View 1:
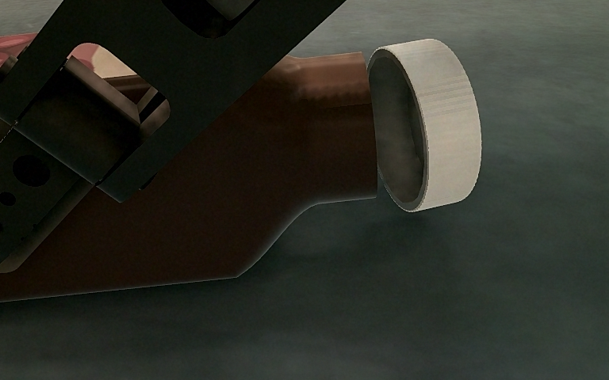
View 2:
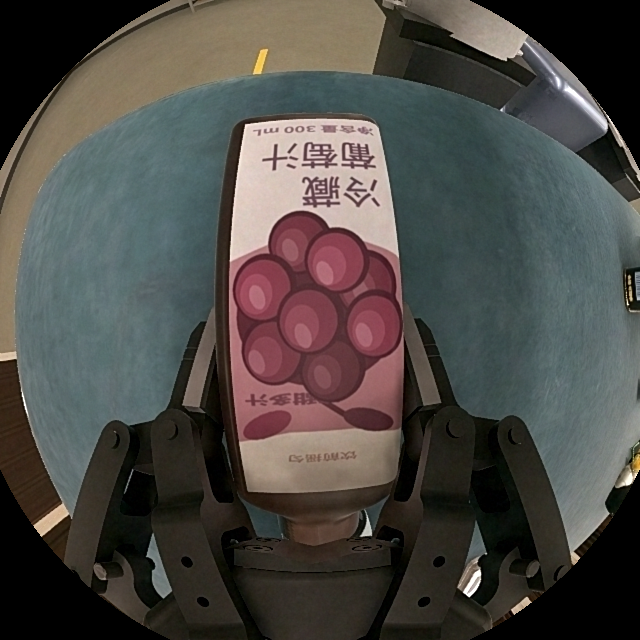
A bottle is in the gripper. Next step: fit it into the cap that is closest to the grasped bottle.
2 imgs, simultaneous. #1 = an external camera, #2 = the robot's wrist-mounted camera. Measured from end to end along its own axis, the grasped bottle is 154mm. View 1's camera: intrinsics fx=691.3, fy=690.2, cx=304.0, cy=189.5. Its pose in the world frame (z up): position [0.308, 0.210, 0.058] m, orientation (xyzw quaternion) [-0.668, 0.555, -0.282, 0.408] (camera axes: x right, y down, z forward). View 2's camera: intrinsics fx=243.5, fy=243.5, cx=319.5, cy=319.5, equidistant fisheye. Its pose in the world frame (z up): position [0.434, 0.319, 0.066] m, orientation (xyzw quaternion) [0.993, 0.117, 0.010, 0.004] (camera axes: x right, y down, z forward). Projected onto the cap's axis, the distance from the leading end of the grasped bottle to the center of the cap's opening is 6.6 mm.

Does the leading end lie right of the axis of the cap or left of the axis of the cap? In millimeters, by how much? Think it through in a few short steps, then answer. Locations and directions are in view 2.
Leading end at (318, 519), cap at (323, 523)
Gap along the axis ≈ 6.6 mm
Pushed straight in, it lands at (322, 528)
Its miss has a component of 2.8 px left
Scale that way ≈ 2.19 px/mm
Offset = 2.8 / 2.19 = 1.3 mm
=> left, 1.3 mm
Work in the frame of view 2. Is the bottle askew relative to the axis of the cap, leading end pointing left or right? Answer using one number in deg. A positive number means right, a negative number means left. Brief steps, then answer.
Leading end at (318, 519)
50 mm back along its center line: (313, 422)
If it were straight, that would be at (280, 427)
The difference has a component of 32.8 px right
At about 2.8 px/mm, that's 32.8 / 2.8 = 11.7 mm
Its tail end leans asin(11.7 / 50) = 14° that way, so its leading end points left
=> -14
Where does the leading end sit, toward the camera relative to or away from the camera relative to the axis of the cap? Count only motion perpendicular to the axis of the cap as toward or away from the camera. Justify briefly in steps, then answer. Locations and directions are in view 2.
View 2: leading end at (318, 519), cap at (323, 523)
View 1: leading end at (367, 125), cap at (392, 130)
Let g be the gap along the axis, d the offset away from view 2's camera, and s the offset to the right in view 2
s ≈ -1.3 mm
In view 2 it looks 2.5 mm out along the axis: 0.69 g + 0.73 d + 0.01 s = 2.5
In view 1 it looks -2.4 mm across the axis (down is positive): 0.98 d - 0.21 s = -2.4
Solving: g = 6.5 mm, d = -2.7 mm
=> toward
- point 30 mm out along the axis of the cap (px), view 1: (273, 154)
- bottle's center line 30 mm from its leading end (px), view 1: (242, 139)
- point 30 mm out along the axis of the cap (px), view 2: (303, 478)
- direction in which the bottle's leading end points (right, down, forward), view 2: [0.03, 1.00, -0.01]
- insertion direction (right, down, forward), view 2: [0.27, 0.96, 0.02]
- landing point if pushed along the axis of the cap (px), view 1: (393, 120)
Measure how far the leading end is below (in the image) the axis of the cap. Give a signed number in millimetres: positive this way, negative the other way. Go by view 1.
-2.4
